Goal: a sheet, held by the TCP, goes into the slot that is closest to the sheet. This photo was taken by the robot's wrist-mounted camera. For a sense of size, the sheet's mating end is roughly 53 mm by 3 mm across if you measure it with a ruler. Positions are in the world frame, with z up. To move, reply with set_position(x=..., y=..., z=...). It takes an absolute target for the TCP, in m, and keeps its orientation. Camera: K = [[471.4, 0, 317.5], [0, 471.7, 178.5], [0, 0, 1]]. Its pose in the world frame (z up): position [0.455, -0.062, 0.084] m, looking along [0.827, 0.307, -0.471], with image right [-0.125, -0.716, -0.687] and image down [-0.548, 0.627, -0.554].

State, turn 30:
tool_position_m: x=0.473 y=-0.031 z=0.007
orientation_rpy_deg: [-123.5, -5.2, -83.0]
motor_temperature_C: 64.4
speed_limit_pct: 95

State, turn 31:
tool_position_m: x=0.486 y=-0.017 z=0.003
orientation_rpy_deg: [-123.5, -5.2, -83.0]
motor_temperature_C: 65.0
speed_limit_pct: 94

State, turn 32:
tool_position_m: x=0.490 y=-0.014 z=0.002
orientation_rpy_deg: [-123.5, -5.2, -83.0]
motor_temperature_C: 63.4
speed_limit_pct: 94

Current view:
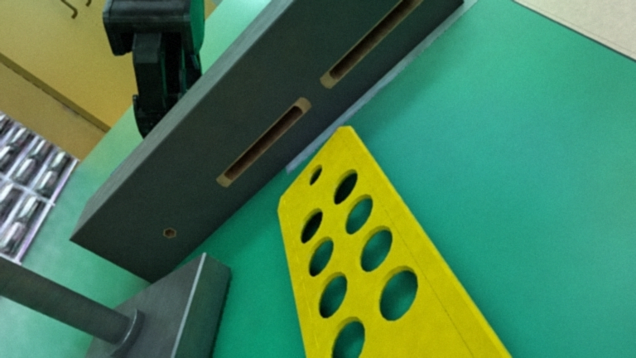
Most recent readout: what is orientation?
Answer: [-123.5, -5.2, -83.0]

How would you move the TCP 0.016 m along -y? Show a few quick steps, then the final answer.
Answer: Now at x=0.490 y=-0.014 z=0.002
Move by x=0.000 y=-0.016 z=0.000
x: 0.490 + 0.000 = 0.490
y: -0.014 - 0.016 = -0.030
z: 0.002 + 0.000 = 0.002
So: set_position(x=0.490, y=-0.030, z=0.002)

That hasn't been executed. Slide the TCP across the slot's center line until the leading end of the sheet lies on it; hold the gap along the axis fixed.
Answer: set_position(x=0.490, y=0.005, z=0.014)

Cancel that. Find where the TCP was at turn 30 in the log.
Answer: x=0.473 y=-0.031 z=0.007
